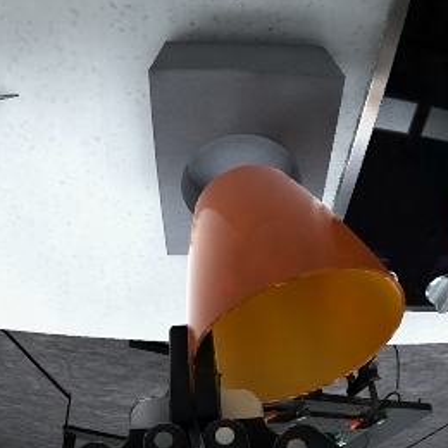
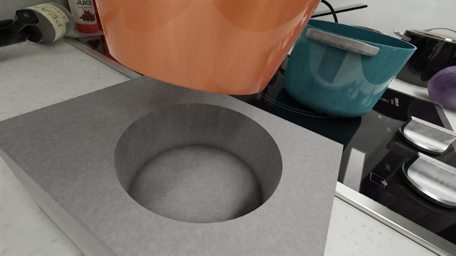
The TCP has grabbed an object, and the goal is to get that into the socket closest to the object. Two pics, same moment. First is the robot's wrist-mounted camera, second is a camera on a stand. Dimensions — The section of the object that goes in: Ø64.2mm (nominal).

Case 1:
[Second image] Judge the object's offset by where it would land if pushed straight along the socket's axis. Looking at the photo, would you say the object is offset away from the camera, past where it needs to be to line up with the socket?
Yes
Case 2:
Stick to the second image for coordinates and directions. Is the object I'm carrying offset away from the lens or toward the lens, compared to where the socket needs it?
It's offset away from the lens.
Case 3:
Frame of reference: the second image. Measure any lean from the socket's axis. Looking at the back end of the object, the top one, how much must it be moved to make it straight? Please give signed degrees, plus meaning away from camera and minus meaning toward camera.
-11°
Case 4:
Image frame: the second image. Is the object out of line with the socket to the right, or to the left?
left
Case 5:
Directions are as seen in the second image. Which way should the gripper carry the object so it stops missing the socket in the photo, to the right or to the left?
It should carry it to the right.
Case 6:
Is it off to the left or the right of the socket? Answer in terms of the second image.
left
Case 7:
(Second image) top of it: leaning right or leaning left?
right
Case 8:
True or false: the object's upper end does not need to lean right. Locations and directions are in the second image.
true
